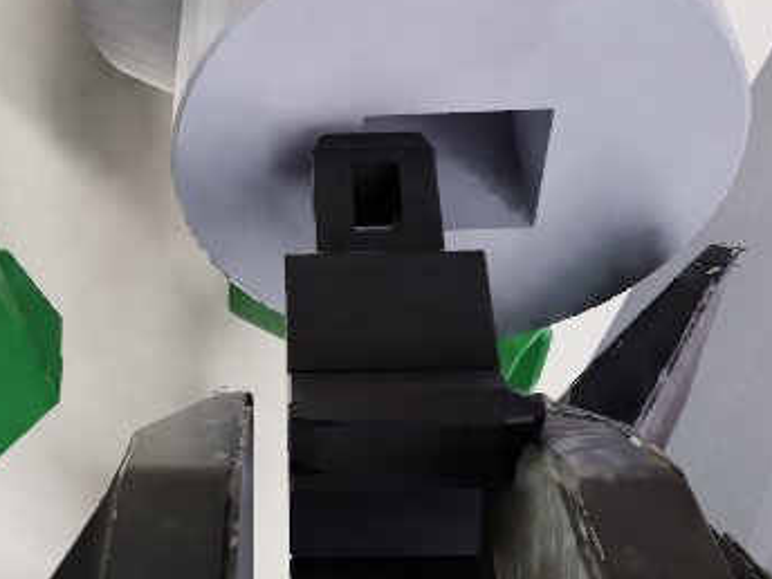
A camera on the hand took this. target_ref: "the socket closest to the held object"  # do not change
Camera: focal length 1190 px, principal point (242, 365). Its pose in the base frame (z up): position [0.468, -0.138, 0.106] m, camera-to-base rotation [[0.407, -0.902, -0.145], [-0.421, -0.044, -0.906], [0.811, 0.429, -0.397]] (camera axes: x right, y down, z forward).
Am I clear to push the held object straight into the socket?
No. Tilt the held object's back end 5 degrees nearer to the camera, pivoting on its leading end. Twist it 2 degrees anticlockwise, as seen from its back end. Shift the held object 8 mm to the right and 5 mm further from the camera. Then slide it straight in.
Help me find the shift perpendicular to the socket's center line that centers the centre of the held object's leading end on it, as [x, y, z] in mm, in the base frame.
[1.2, -6.6, 7.4]
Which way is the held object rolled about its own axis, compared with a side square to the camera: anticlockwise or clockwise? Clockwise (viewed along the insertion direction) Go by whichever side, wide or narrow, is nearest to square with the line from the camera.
clockwise
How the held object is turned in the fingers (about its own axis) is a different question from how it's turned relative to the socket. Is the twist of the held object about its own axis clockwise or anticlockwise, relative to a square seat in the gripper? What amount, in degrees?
1 degree anticlockwise
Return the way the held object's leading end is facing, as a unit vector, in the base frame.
[0.69, -0.45, -0.57]
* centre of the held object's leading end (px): (369, 158)
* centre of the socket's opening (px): (452, 174)
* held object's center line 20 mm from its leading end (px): (380, 317)
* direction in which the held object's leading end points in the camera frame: [0.00, -0.85, 0.53]
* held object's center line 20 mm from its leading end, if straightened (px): (377, 306)
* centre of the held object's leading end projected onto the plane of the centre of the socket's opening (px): (368, 146)
